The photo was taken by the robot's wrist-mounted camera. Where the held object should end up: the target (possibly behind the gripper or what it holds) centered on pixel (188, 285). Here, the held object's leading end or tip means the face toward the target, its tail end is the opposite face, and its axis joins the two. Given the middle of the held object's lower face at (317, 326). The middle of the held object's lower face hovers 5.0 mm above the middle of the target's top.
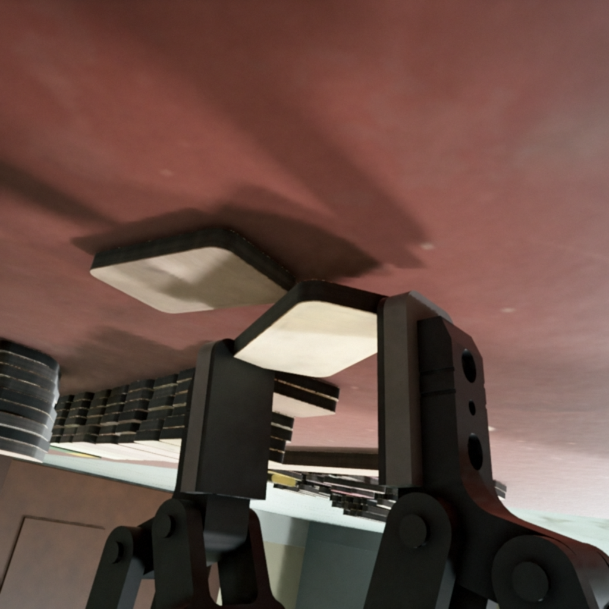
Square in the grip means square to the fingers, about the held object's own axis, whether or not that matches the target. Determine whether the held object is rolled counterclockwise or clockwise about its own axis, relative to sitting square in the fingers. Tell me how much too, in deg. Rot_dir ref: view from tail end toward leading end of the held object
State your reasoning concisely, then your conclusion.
Across its leading end, its midline runs from (261, 314) to (369, 337)
Square in the fingers, that would run from (277, 306) to (351, 343)
So it's rolled about 26° counterclockwise
So: 26° counterclockwise
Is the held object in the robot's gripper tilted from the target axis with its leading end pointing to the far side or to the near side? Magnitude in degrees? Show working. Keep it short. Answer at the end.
If it were straight, the held object would be seen about 71° from end-on
It's seen about 69° from end-on
Its tail end leans 71 - 69 = 2° to the near side, so its leading end points to the far side
So: 2° to the far side
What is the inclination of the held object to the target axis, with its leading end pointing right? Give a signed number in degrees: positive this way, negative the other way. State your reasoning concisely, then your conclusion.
Leading end at (317, 326)
10 mm back along its center line: (315, 367)
If it were straight, that would be at (310, 366)
The difference has a component of 5.3 px right
At about 4.29 px/mm, that's 5.3 / 4.29 = 1.2 mm
Its tail end leans asin(1.2 / 10) = 7° that way, so its leading end points left
So: -7
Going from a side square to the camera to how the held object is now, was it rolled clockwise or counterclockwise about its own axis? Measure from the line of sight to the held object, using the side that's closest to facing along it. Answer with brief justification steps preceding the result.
Across its leading end, its midline runs from (261, 314) to (369, 337)
Square to the camera, that would run from (257, 324) to (377, 329)
So it's rolled about 25° clockwise
So: clockwise
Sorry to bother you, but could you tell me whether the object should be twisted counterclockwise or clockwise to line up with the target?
Clockwise
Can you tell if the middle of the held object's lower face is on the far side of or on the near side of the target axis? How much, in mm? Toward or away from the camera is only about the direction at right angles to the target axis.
5.4 mm to the near side
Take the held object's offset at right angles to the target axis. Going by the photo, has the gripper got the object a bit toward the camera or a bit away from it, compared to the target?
A bit toward the camera, 5.4 mm.
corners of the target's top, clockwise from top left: (81, 270), (220, 244), (301, 301), (166, 314)
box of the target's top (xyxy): [81, 244, 301, 314]
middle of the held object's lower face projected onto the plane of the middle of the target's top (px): (320, 307)
